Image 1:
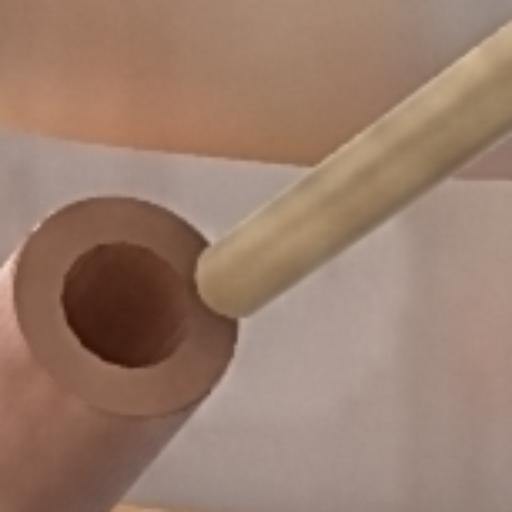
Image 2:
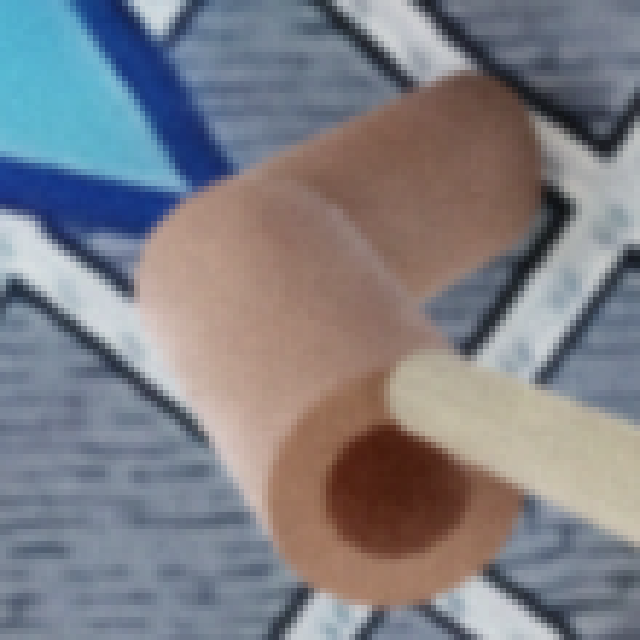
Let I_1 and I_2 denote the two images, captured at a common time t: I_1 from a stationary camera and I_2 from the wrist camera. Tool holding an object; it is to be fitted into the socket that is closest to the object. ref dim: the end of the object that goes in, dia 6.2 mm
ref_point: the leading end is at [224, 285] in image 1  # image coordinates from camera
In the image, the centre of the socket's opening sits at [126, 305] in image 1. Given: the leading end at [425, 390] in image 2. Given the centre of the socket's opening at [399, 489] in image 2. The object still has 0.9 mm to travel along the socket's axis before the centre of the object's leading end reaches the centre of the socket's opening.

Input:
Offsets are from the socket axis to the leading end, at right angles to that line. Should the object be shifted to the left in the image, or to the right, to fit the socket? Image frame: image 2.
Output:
It should be shifted to the left.

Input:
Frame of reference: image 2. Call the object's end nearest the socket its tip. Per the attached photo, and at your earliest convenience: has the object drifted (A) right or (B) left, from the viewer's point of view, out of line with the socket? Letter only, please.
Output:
A

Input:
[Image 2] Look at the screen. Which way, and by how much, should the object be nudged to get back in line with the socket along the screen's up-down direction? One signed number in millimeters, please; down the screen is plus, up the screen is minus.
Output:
+6.9 mm

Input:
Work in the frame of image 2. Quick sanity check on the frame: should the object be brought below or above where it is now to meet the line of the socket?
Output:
Below

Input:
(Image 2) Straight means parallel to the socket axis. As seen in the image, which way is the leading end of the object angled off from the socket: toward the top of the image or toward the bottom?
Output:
bottom

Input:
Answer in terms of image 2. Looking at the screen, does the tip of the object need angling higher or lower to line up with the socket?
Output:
Higher

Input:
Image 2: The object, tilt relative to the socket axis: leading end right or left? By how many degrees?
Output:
6 degrees left

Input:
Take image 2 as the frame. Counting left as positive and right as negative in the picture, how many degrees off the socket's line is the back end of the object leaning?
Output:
-6°
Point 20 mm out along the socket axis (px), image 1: [215, 194]
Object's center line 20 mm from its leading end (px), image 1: [364, 184]
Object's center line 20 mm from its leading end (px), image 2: [535, 439]
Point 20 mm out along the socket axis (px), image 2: [477, 598]
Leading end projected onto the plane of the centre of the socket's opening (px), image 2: [422, 385]
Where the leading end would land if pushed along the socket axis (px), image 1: [220, 290]

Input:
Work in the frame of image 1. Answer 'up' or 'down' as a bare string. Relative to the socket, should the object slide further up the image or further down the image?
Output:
down

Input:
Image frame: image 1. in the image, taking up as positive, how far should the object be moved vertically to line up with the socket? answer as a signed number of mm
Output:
-2.2 mm

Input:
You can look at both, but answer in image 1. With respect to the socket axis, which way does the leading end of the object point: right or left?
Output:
Left
